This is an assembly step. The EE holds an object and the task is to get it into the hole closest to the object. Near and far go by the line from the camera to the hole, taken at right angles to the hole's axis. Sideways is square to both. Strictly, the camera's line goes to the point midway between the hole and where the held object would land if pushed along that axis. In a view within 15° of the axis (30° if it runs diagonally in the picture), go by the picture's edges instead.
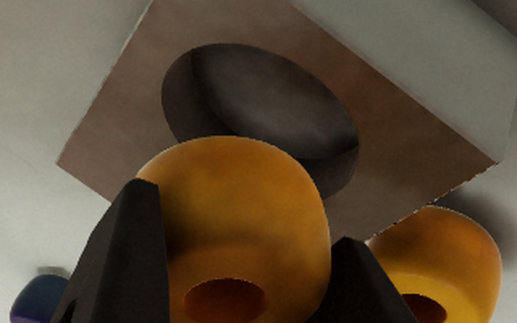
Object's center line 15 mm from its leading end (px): (224, 280)
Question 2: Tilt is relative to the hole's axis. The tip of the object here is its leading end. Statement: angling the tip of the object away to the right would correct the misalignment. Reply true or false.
true
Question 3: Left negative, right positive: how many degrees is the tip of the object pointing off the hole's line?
-23°
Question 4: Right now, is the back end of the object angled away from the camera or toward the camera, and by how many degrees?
Toward the camera, 12 degrees
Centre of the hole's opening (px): (256, 130)
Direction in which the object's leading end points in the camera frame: [-0.06, -0.68, 0.73]
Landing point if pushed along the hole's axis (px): (258, 129)
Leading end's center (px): (221, 193)
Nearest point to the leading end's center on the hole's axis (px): (219, 194)
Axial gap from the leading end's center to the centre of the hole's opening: 14.0 mm
